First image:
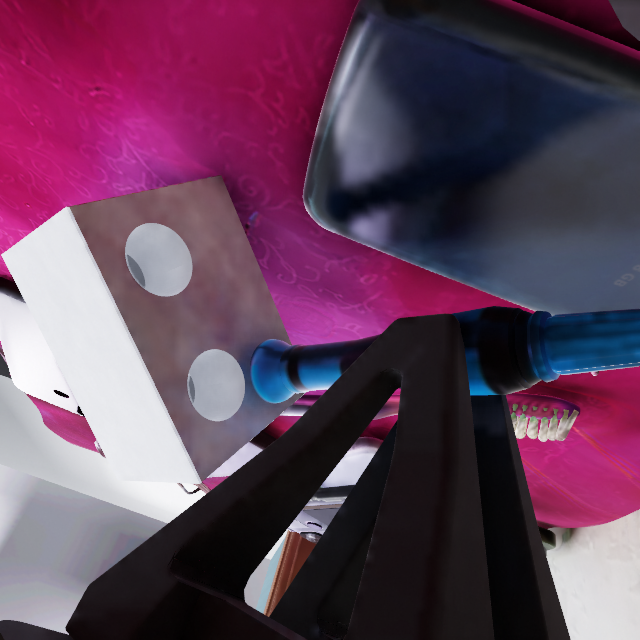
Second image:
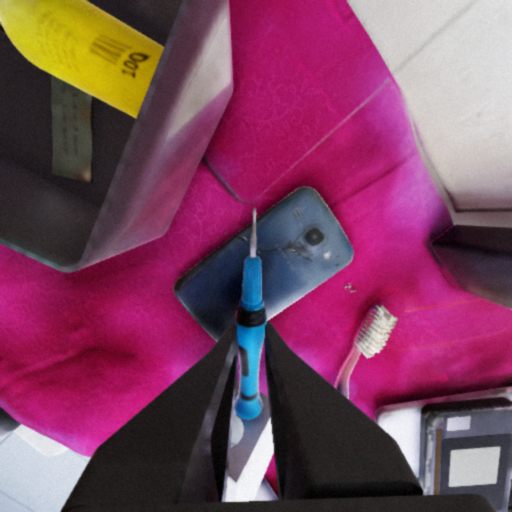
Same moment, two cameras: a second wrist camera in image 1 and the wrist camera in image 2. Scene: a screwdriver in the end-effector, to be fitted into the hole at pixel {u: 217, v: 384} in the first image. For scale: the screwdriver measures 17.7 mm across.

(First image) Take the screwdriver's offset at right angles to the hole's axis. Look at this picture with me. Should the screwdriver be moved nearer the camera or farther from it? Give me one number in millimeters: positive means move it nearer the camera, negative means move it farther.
+16 mm
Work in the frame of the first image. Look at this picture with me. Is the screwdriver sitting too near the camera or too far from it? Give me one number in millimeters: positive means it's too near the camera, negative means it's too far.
-16 mm
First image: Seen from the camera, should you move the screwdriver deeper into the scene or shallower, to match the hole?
Shallower
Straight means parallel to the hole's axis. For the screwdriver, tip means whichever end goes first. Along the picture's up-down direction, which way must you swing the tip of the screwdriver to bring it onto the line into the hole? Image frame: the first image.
Downward
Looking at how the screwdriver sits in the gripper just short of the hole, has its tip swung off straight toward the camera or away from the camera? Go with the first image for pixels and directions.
Its tip has swung 2° away from the camera.
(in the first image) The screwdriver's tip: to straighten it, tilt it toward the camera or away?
Toward, by 2°.
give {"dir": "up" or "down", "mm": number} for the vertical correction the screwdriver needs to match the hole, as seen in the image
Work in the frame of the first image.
{"dir": "down", "mm": 1}
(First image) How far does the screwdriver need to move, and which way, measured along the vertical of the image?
1 mm toward the bottom
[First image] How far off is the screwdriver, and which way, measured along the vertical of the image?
1 mm toward the top
